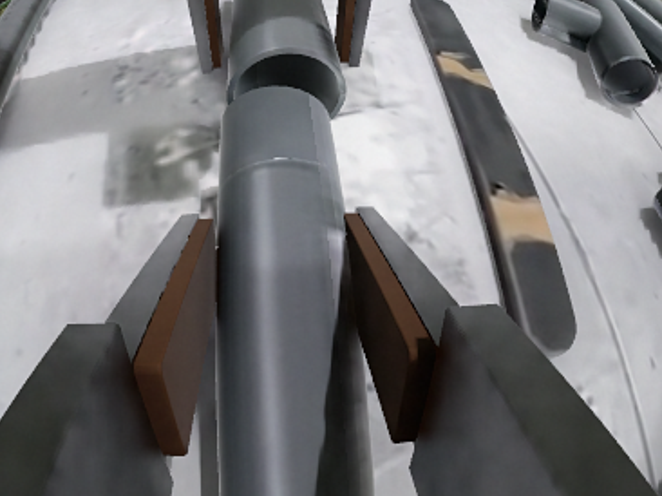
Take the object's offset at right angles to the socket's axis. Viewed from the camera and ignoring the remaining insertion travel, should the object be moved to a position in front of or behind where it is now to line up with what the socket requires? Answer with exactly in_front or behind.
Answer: behind
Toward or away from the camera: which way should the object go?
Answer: Away from the camera
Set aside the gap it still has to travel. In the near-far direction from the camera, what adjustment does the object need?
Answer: Move it farther from the camera.
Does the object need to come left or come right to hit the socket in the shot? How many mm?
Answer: Right, 3.6 mm
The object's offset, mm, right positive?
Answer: -3.6 mm
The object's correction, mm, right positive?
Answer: 3.6 mm
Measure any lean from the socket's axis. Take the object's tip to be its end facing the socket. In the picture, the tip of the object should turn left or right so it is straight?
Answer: left
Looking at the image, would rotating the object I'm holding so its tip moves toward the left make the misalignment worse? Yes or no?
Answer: No
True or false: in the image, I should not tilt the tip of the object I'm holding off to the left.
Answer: False
